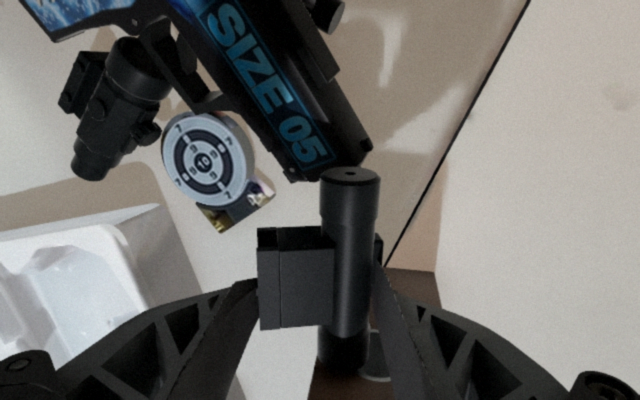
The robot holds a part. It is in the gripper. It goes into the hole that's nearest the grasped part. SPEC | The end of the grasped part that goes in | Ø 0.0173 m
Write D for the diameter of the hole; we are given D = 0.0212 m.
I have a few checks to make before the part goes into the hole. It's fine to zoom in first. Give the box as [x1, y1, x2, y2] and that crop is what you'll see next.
[140, 90, 450, 400]
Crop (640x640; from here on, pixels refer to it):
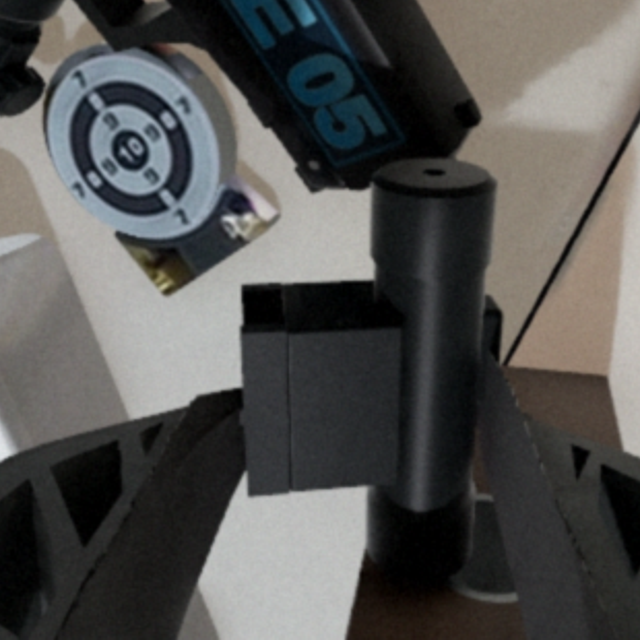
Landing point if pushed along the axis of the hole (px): (418,553)
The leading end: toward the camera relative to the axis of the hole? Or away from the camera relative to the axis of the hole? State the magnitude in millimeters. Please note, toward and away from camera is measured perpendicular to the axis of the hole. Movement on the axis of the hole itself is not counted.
Toward, 4.2 mm
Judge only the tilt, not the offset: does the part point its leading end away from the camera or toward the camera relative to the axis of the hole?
Toward
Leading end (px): (418,547)
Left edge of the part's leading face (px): (366,541)
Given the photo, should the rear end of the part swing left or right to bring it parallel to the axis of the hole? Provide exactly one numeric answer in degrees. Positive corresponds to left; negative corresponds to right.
0
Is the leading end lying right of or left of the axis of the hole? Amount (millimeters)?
Left, 11.5 mm
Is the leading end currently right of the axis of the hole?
No
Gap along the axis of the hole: 1.4 mm
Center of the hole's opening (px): (488,543)
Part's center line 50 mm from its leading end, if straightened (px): (432,271)
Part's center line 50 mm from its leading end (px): (430,266)
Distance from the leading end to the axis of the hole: 12.3 mm
